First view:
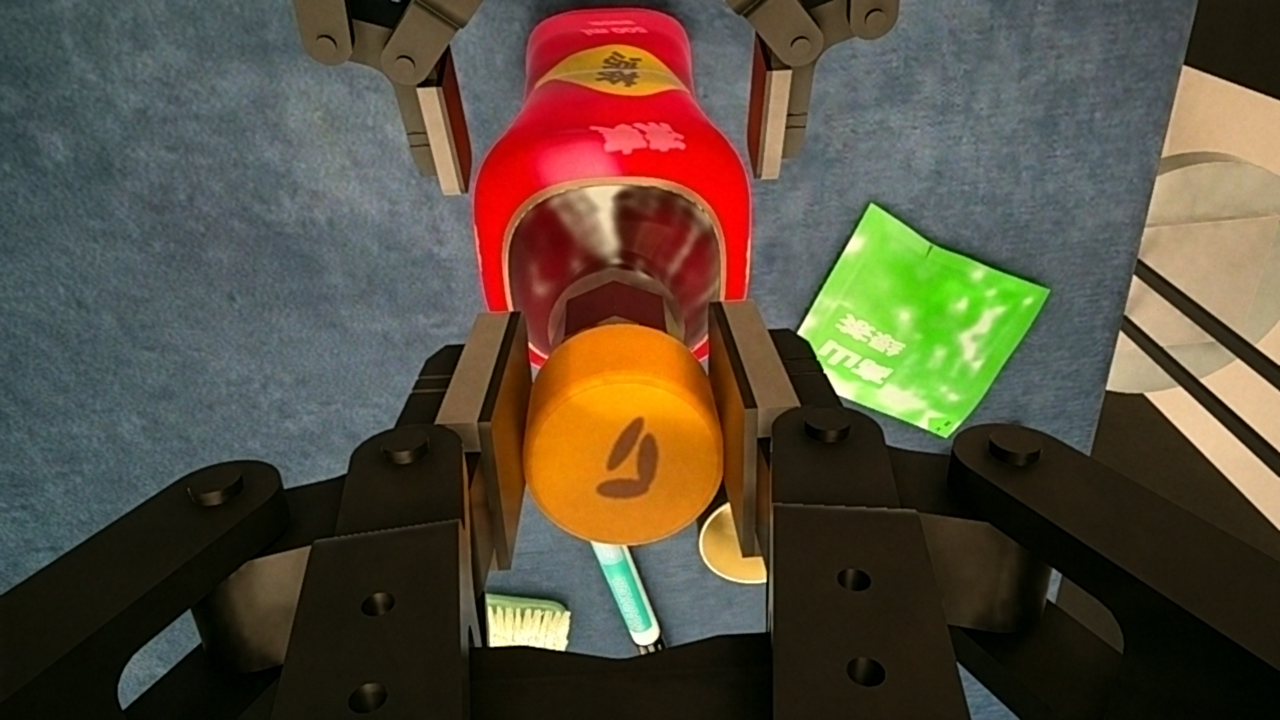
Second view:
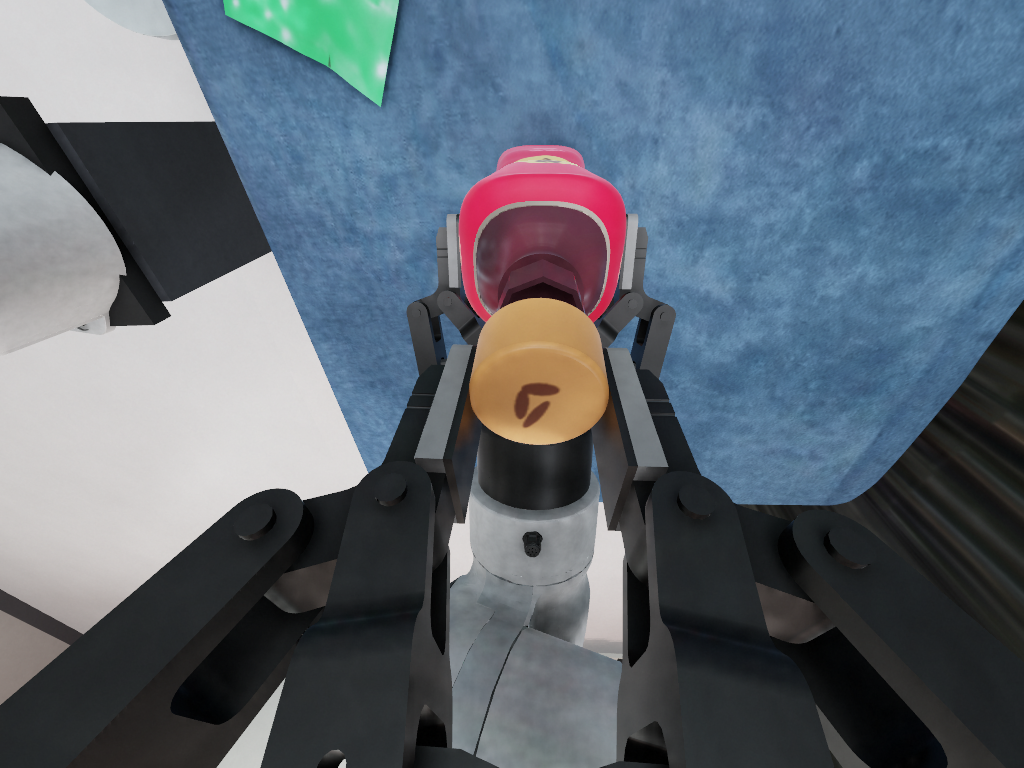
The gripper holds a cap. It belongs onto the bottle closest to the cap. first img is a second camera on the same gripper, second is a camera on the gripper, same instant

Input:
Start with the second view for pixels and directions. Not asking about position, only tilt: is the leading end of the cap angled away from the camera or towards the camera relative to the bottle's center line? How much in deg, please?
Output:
Towards, 6°
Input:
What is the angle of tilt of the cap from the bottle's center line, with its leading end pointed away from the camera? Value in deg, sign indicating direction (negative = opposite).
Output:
-6
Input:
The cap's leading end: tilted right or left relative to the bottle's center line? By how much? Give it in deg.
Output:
Right, 1°
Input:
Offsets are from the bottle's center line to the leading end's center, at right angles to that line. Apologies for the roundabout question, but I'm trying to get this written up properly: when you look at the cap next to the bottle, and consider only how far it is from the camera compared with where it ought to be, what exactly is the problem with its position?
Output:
It's too far from the camera
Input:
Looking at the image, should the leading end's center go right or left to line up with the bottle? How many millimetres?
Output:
Right, 0.6 mm
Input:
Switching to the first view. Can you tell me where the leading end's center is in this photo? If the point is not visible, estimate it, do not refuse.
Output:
[621, 408]
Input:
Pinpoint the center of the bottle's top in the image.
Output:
[618, 378]
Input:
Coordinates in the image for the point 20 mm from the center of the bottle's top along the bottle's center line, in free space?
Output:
[619, 445]
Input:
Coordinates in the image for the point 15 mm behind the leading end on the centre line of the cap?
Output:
[624, 456]
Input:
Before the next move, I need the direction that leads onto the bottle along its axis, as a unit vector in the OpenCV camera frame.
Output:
[-0.04, -0.51, 0.86]
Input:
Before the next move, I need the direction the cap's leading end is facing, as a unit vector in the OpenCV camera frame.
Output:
[-0.04, -0.43, 0.90]
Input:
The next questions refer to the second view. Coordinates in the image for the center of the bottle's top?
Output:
[540, 321]
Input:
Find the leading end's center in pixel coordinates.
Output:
[538, 352]
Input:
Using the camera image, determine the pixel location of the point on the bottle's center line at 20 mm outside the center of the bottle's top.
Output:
[541, 361]
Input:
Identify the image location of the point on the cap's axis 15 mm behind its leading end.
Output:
[537, 393]
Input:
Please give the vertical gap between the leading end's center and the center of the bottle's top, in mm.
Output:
12.7 mm
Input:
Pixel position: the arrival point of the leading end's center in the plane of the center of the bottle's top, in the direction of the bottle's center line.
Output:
[538, 328]
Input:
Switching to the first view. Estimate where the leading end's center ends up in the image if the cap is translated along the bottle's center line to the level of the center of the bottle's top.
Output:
[620, 368]
